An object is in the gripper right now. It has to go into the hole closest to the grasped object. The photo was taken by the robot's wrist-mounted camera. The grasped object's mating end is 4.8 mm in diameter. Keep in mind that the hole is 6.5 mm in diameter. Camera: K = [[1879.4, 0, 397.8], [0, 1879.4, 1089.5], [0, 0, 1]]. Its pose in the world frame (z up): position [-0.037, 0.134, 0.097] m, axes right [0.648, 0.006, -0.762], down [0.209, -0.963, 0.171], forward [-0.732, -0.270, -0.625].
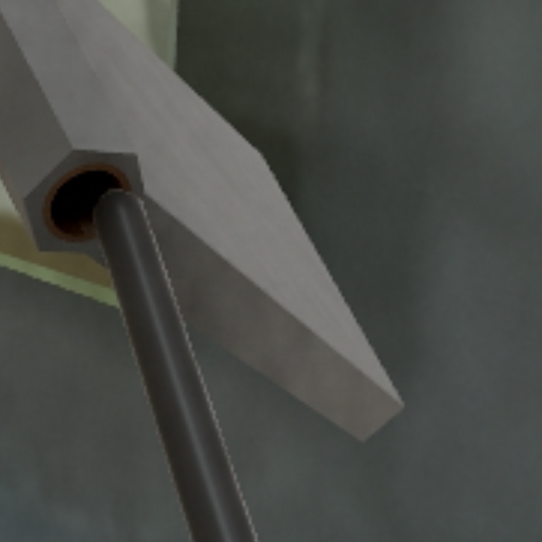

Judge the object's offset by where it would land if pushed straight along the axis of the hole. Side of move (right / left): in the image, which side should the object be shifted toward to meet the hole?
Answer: Left
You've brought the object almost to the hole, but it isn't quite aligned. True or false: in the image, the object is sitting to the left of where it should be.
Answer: False
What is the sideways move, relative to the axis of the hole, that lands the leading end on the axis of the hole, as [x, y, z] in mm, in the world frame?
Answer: [-0.9, -0.8, 1.7]
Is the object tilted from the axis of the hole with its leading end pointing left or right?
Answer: Right
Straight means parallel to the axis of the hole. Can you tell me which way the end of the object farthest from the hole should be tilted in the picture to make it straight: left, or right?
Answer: Right
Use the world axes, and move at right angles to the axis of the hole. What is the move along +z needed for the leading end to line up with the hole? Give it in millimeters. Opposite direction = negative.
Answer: +1.7
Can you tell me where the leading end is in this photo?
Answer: (114, 203)
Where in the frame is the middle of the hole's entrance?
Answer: (87, 203)
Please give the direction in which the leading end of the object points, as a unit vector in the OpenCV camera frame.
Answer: [-0.29, -0.91, 0.30]
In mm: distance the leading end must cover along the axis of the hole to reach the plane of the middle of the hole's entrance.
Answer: 1.1 mm
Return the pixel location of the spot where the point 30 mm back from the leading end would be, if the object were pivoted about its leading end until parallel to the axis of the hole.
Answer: (260, 477)
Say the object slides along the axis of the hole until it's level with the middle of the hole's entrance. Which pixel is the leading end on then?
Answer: (110, 194)
